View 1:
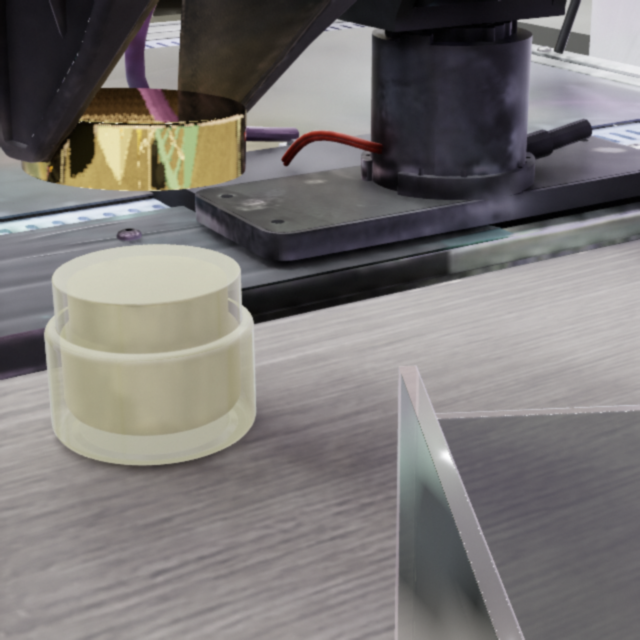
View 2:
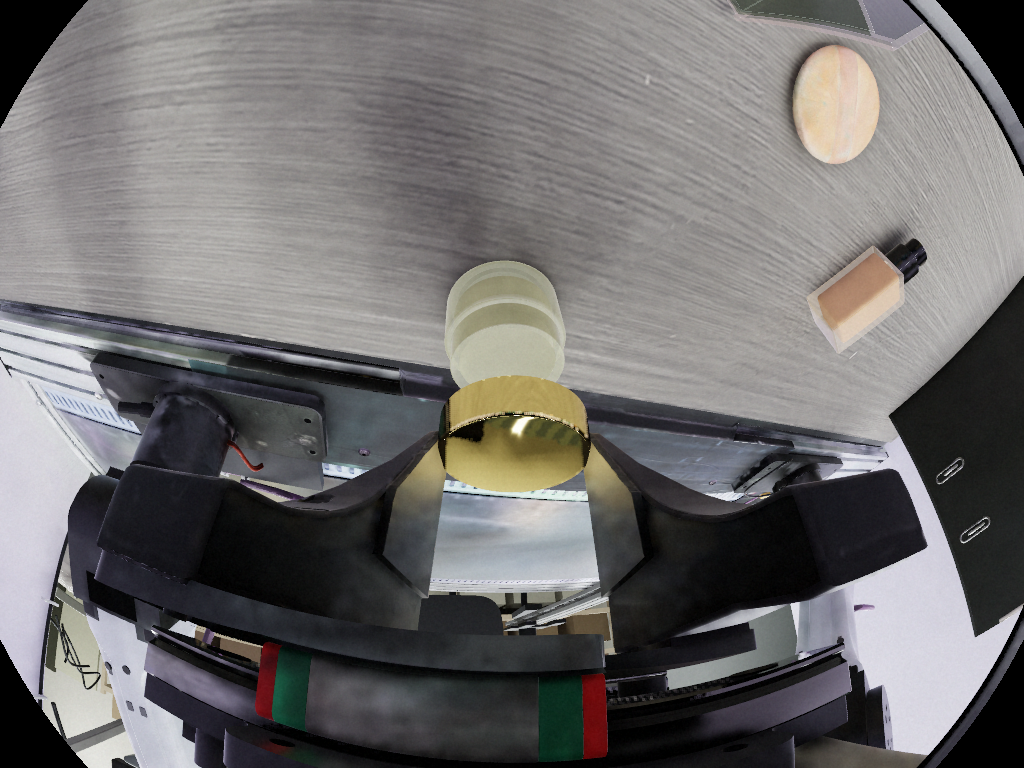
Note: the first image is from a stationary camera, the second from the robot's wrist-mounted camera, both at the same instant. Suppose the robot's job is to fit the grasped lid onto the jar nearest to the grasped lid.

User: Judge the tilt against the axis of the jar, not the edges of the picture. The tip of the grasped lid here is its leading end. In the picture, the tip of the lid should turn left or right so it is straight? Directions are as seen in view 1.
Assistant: right
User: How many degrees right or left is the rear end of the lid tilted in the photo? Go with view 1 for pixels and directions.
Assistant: 3.0° right.
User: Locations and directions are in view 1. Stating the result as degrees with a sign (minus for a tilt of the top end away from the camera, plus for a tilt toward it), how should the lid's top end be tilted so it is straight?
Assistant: +2.3°
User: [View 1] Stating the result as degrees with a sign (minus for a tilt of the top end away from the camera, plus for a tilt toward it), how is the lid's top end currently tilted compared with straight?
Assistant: -2.3°
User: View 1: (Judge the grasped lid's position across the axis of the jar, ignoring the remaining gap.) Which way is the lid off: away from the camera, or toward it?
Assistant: away
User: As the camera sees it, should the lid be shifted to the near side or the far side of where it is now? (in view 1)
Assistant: the near side
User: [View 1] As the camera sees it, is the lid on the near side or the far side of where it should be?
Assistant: the far side
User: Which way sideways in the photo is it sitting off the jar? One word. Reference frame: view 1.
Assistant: left
